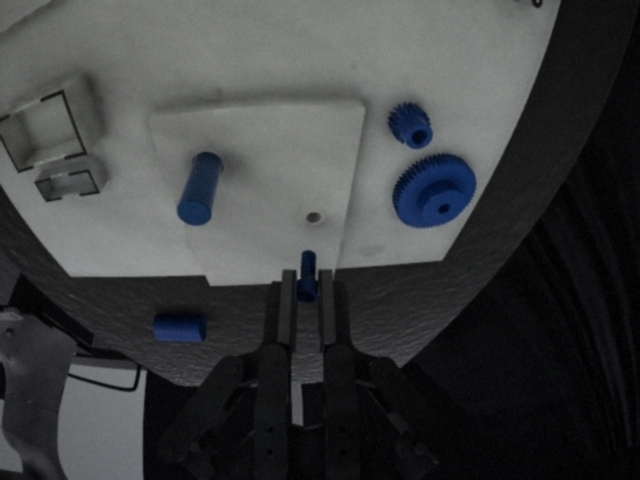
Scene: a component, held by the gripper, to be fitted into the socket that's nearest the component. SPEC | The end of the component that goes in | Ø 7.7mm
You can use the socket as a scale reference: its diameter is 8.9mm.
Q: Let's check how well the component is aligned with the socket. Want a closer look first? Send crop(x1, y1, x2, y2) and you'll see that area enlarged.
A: crop(230, 190, 360, 320)
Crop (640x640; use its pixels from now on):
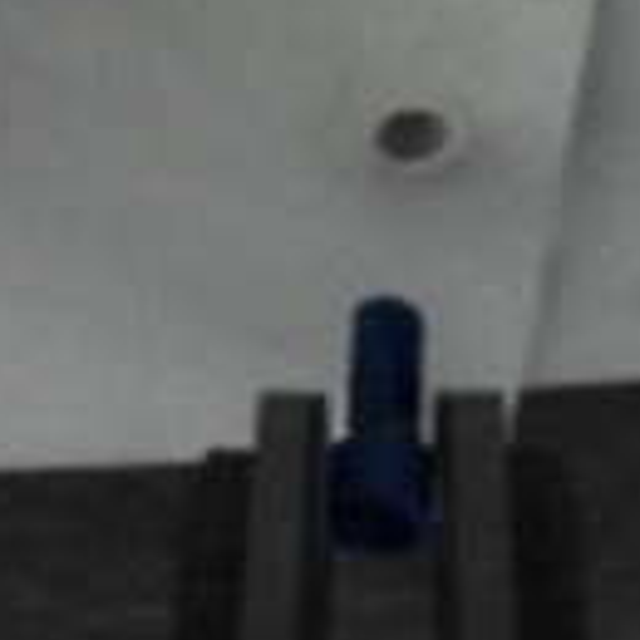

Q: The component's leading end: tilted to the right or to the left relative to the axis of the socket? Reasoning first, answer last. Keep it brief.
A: Leading end at (388, 317)
20 mm back along its center line: (382, 472)
If it were straight, that would be at (407, 473)
The difference has a component of 24.3 px to the left
At about 9.85 px/mm, that's 24.3 / 9.85 = 2.5 mm
Its back end leans asin(2.5 / 20) = 7° that way, so its leading end points to the right
Final answer: right

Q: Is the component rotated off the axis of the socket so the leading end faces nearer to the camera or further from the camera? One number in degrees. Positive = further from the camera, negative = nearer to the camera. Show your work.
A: Leading end at (388, 317)
20 mm back along its center line: (382, 472)
If it were straight, that would be at (407, 473)
The difference has a component of 3.3 px nearer to the camera
At about 4.96 px/mm, that's 3.3 / 4.96 = 0.7 mm
Its back end leans asin(0.7 / 20) = 2° that way, so its leading end points further from the camera
Final answer: +2

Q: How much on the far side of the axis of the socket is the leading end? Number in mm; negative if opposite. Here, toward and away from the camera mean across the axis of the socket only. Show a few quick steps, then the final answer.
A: Leading end at (388, 317), socket at (412, 137)
Gap along the axis ≈ 29.8 mm
Pushed straight in, it lands at (365, 125)
Its miss has a component of 18.2 px nearer to the camera
Scale that way ≈ 5.59 px/mm
Offset = 18.2 / 5.59 = 3.3 mm
Final answer: -3.3
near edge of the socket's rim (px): (409, 112)
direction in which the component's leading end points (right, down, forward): [0.01, -0.75, 0.66]
